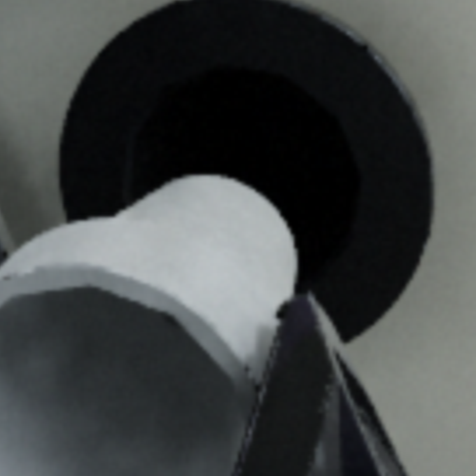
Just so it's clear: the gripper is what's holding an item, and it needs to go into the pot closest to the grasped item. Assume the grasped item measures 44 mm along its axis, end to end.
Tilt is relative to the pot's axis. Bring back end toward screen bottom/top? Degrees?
Toward screen top, 3°

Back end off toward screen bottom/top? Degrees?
Toward screen bottom, 3°

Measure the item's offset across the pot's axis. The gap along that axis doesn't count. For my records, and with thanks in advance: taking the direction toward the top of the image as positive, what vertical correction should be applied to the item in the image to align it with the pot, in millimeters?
+2 mm

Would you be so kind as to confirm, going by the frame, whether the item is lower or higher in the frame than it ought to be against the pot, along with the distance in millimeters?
Lower, 2 mm

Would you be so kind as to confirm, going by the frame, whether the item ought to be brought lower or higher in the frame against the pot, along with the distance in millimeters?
Higher, 2 mm

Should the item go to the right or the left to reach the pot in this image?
The left

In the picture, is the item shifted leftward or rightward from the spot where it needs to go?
It's shifted rightward.

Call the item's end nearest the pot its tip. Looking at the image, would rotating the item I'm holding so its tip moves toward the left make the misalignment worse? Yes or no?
Yes

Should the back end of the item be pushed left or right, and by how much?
Left, 2°
